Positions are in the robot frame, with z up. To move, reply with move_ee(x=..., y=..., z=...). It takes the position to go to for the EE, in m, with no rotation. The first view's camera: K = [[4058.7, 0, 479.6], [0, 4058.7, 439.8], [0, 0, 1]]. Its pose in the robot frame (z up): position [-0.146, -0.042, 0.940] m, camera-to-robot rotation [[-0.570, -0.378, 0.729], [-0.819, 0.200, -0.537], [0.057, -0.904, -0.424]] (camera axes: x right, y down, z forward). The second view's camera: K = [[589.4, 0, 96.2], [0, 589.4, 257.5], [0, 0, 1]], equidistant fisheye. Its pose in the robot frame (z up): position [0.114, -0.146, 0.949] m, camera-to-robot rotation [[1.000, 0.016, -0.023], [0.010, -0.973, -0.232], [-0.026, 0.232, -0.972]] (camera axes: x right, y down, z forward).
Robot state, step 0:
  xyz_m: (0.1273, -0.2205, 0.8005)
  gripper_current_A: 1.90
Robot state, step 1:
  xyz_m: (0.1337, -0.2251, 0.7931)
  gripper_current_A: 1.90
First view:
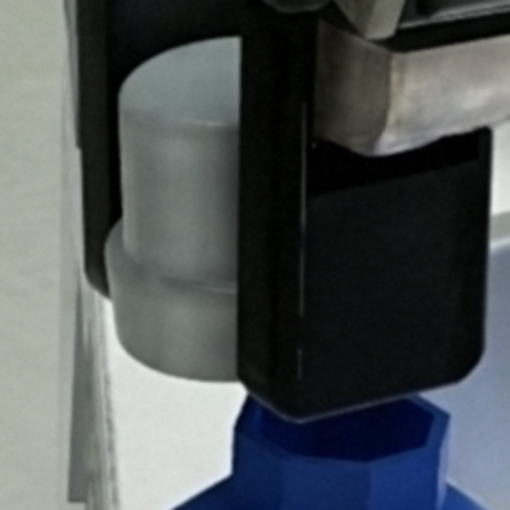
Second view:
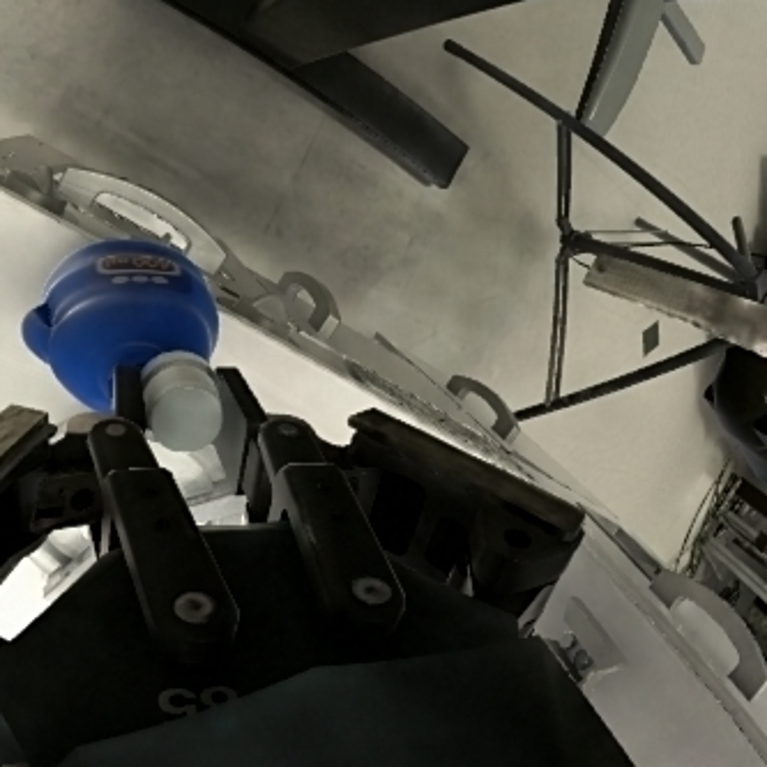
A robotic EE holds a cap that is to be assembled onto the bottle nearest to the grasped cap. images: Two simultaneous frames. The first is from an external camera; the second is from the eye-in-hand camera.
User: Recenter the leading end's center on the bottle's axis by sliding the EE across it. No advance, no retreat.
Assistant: move_ee(x=0.1234, y=-0.2280, z=0.7931)
